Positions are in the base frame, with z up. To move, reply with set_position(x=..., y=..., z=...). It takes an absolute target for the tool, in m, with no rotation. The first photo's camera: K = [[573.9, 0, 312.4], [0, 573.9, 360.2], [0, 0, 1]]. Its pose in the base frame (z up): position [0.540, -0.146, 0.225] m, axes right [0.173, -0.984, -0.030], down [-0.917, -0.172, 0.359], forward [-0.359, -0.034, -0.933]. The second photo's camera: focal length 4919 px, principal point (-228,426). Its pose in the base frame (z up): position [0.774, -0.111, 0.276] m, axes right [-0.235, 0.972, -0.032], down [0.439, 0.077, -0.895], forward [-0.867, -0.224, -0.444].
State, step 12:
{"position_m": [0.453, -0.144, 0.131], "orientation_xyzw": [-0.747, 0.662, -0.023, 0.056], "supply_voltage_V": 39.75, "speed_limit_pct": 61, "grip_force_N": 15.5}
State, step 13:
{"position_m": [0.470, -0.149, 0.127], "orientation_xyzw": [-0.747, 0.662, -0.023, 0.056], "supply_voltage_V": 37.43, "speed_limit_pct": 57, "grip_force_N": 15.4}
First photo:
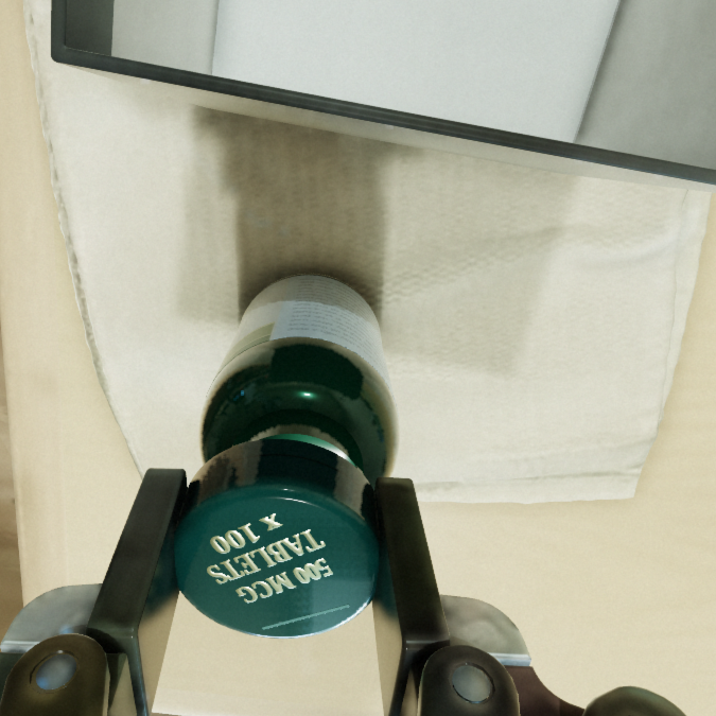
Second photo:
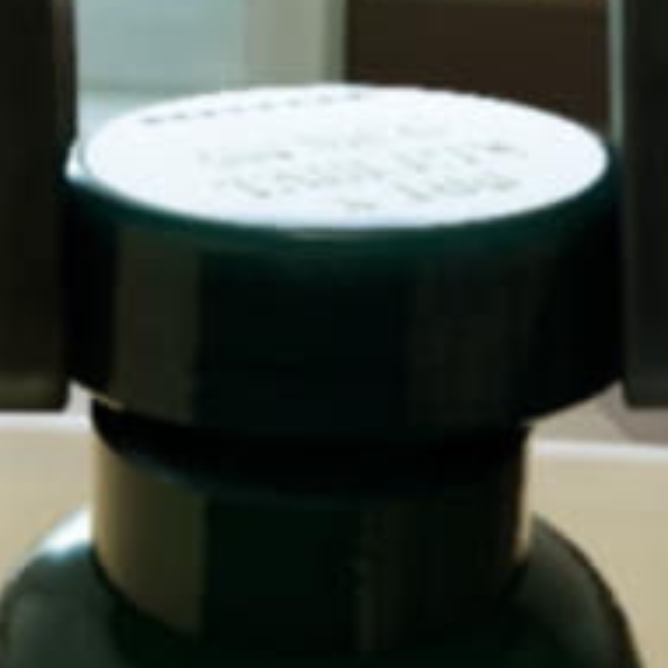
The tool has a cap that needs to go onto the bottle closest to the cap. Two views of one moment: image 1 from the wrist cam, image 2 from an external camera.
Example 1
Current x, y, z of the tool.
[0.470, -0.149, 0.127]
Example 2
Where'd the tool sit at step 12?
[0.453, -0.144, 0.131]
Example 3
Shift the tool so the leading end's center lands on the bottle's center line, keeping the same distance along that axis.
set_position(x=0.473, y=-0.151, z=0.127)
